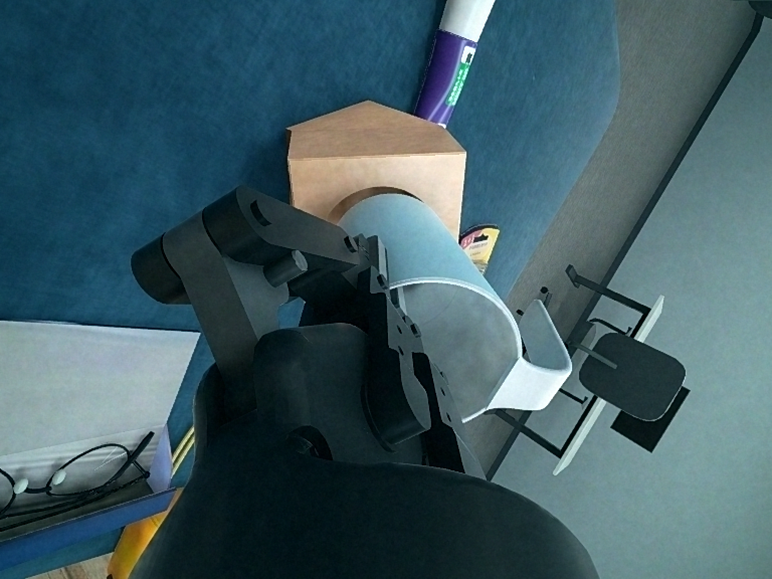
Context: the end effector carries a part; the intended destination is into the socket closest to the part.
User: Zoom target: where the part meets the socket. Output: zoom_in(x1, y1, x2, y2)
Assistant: zoom_in(240, 140, 450, 350)
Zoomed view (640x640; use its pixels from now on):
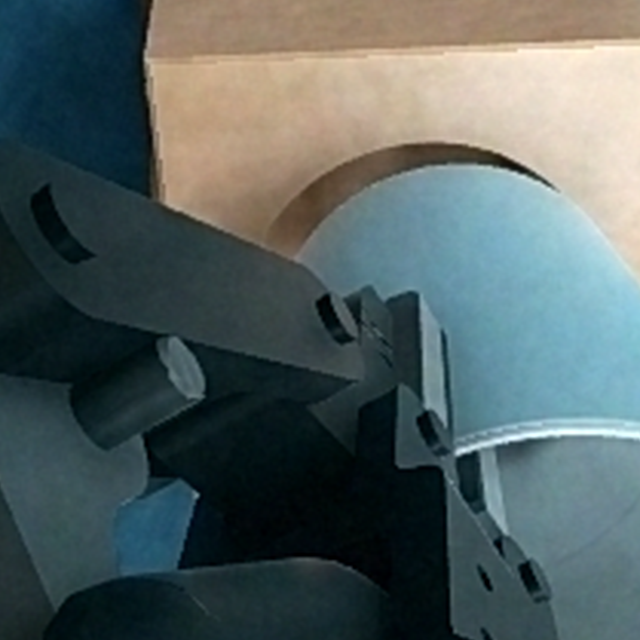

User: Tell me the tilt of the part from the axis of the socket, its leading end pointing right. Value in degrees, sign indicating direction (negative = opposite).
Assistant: 0.5

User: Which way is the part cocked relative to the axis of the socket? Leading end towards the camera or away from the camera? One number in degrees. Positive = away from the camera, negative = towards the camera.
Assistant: 0.5

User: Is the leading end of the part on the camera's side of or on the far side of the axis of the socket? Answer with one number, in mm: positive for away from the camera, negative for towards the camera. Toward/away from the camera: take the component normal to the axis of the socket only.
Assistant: -4

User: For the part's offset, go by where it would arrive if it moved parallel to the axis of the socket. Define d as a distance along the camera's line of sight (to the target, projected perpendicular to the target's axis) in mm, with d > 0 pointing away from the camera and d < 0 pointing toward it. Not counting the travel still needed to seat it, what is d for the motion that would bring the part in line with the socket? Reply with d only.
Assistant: 4

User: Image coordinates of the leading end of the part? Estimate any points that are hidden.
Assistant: [451, 326]

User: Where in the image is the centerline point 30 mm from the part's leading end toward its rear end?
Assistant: [472, 407]

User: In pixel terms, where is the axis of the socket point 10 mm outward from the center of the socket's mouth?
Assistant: [431, 339]

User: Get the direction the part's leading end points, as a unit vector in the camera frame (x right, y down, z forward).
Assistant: [-0.12, -0.53, 0.84]

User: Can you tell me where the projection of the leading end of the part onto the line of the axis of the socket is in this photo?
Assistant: [433, 348]

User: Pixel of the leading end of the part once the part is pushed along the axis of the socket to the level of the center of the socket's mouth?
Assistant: [442, 294]

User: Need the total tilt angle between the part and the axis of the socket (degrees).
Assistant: 0.7°
